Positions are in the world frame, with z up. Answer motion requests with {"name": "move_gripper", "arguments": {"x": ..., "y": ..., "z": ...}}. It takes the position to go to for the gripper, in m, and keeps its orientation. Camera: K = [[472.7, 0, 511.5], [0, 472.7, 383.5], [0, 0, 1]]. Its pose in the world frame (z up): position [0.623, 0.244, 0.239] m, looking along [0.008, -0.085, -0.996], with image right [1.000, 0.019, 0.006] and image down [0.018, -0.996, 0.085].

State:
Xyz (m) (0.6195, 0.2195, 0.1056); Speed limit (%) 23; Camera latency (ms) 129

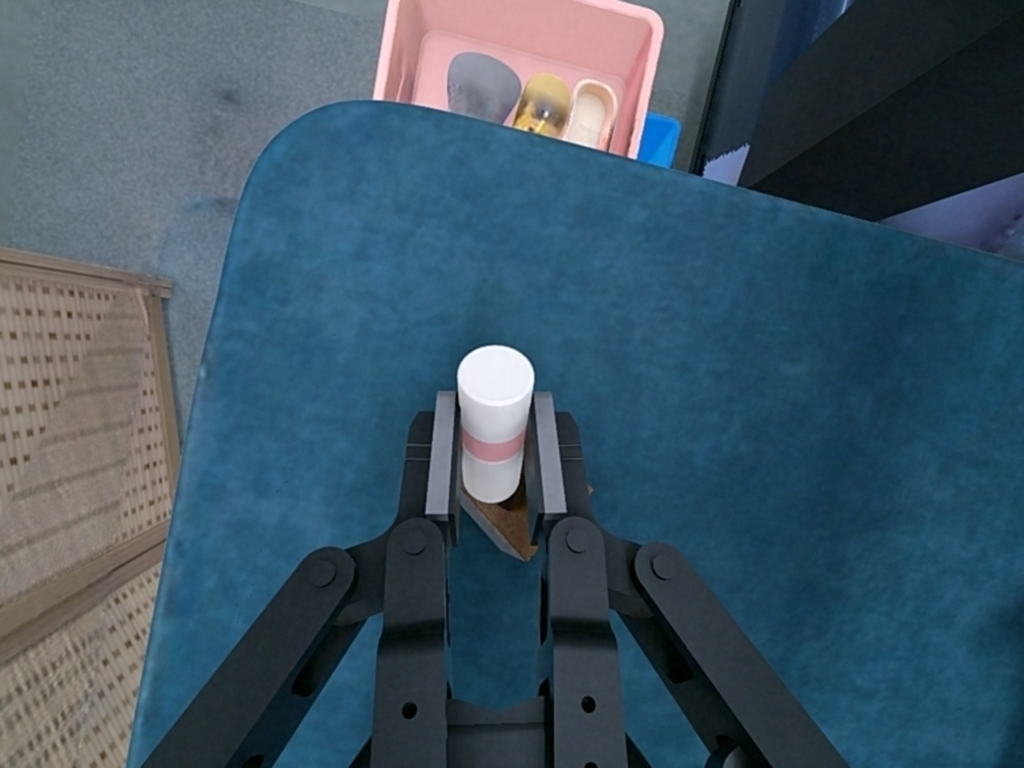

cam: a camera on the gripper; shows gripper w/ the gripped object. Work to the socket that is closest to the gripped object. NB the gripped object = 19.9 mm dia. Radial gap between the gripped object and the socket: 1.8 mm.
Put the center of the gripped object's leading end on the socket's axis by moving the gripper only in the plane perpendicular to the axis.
{"name": "move_gripper", "arguments": {"x": 0.6309, "y": 0.2186, "z": 0.1037}}
